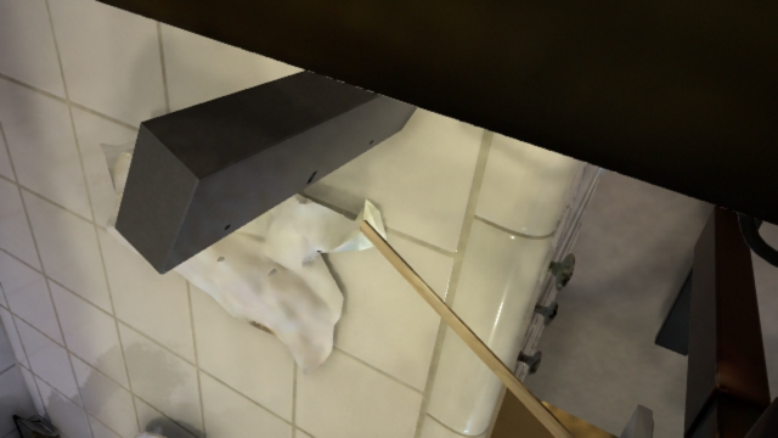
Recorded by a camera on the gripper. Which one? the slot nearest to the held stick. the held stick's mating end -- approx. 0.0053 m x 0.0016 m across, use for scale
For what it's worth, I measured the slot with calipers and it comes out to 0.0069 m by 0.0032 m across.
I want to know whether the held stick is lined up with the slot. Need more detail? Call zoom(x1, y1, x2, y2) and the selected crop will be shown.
zoom(280, 140, 430, 290)
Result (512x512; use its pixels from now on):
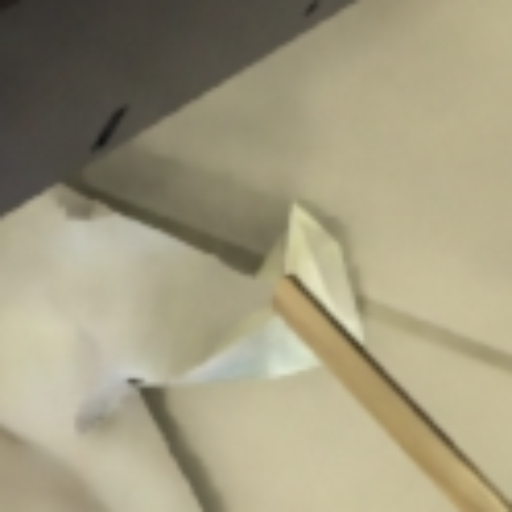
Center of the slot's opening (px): (110, 128)
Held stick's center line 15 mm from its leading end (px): (368, 380)
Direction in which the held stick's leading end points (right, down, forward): [-0.65, -0.65, 0.40]
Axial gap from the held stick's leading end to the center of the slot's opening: 26 mm
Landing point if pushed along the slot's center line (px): (109, 125)
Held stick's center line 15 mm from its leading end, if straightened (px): (378, 382)
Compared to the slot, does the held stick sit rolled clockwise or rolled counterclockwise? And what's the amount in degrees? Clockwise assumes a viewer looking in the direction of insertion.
Hard to tell from this view: probably between 24 degrees clockwise and 16 degrees counterclockwise. A closer look or another angle would help.
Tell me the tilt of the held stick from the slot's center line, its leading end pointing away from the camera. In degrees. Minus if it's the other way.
+18
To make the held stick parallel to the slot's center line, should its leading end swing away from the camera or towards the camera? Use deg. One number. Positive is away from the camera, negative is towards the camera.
-18
